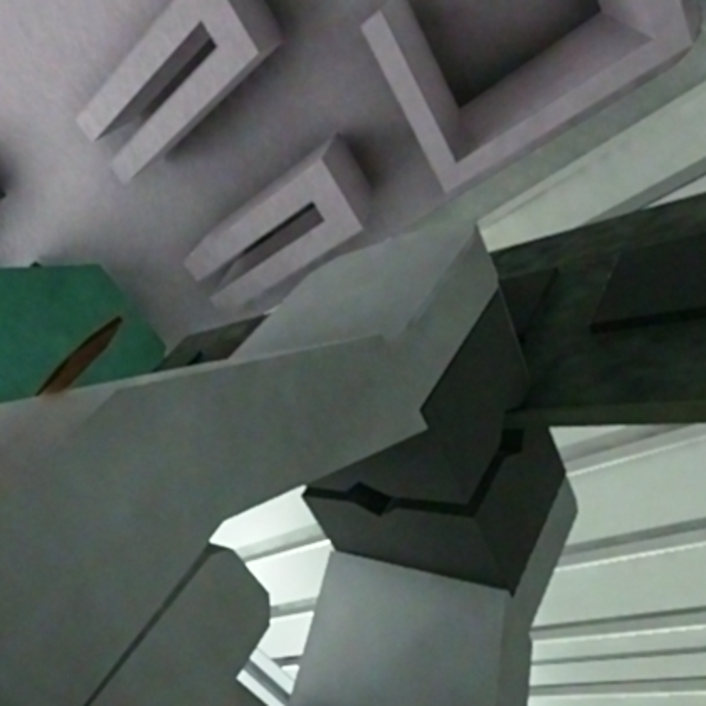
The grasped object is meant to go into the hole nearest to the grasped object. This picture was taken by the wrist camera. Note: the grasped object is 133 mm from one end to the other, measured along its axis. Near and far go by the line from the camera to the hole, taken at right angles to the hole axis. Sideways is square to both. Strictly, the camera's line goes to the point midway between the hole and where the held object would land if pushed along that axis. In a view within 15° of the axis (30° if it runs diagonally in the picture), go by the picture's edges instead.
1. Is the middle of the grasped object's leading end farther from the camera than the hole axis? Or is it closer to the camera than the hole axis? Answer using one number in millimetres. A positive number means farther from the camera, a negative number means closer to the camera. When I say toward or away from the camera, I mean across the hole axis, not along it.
0.3
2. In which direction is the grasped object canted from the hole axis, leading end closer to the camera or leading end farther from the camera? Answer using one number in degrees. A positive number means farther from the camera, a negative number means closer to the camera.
3.9
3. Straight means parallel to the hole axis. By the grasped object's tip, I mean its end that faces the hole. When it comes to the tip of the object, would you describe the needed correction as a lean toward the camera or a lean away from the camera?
Toward
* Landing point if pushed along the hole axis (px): [104, 402]
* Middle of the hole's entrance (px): [80, 359]
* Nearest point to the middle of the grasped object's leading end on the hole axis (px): [117, 337]
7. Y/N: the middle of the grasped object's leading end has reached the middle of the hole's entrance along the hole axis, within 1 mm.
No
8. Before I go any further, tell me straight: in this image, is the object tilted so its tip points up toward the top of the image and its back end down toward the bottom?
Yes
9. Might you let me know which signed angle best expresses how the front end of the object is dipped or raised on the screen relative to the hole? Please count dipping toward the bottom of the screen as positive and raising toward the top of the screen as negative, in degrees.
-6.9°
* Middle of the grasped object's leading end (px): [143, 384]
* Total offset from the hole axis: 10.8 mm
